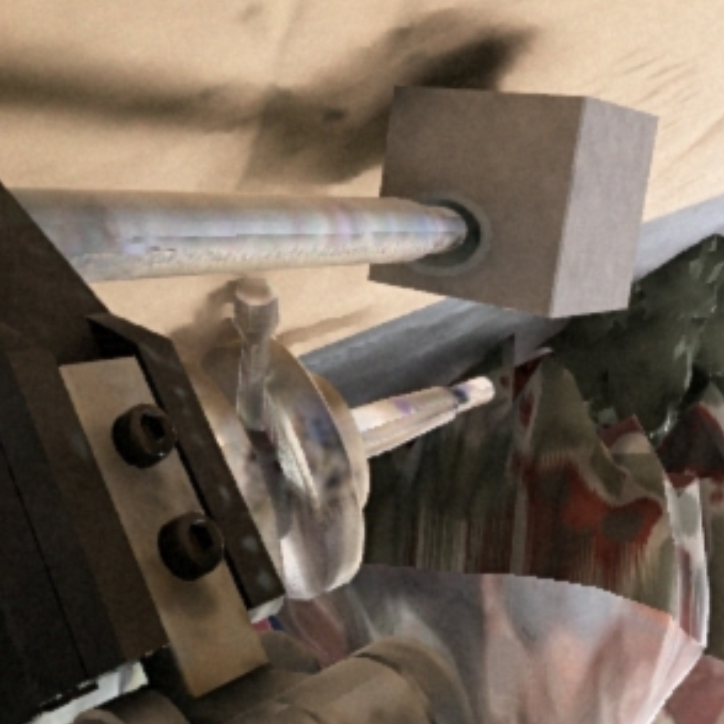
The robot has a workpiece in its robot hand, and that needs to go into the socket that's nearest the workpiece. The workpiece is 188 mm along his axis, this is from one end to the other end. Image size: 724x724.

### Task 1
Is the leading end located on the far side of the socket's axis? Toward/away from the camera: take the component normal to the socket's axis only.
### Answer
No

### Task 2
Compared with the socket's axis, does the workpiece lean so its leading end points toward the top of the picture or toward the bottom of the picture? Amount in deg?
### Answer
1 deg up

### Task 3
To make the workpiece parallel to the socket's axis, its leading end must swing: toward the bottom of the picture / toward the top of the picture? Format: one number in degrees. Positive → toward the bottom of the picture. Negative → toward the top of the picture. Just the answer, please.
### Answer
1

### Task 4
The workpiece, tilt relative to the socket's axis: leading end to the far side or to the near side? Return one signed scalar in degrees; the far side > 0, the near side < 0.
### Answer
1

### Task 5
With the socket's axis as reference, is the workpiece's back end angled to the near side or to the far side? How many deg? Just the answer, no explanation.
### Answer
1 deg to the near side
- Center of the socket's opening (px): (437, 233)
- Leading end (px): (437, 229)
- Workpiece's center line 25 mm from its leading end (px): (372, 231)
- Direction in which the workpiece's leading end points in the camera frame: [0.68, -0.03, 0.74]
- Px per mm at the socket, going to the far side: 4.6
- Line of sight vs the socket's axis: 27 deg
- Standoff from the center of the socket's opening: 3.6 mm
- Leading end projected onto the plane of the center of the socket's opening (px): (445, 229)
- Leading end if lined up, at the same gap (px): (429, 233)
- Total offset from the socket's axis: 1.9 mm
